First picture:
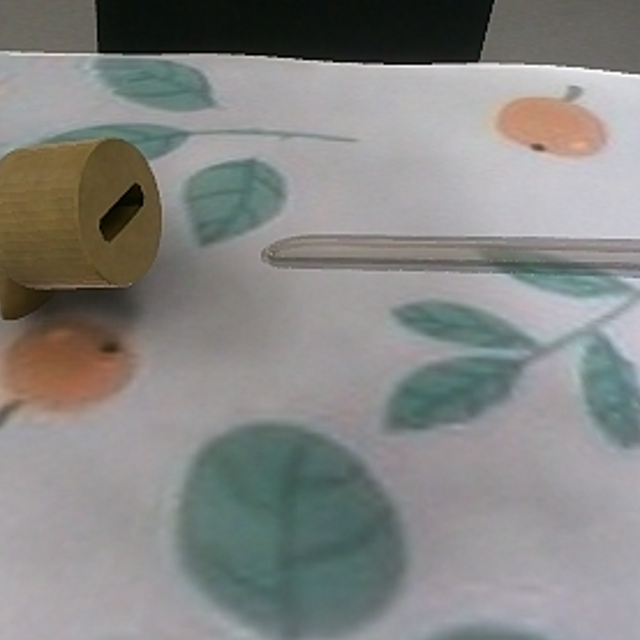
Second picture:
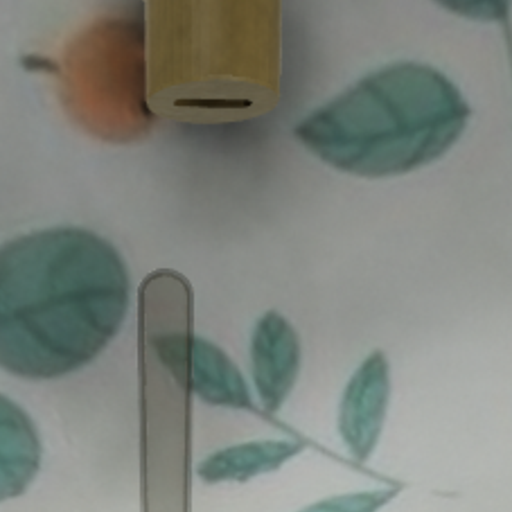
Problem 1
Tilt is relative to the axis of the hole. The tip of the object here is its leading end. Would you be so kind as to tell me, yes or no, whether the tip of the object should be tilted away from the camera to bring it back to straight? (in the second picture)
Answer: Yes
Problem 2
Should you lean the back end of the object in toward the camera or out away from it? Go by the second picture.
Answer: toward
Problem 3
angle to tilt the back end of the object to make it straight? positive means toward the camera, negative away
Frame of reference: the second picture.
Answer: +5°
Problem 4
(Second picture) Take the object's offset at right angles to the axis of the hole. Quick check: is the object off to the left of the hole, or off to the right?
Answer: It's off to the left.
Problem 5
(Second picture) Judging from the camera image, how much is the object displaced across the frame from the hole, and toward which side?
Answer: 8.1 mm toward the left
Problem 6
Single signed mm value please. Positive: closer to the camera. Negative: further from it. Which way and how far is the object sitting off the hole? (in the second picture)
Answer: -2.0
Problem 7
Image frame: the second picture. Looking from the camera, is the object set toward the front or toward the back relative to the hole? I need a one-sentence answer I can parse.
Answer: It is set toward the back.
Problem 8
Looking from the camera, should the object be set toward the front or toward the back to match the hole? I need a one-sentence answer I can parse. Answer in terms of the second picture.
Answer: It should be set toward the front.
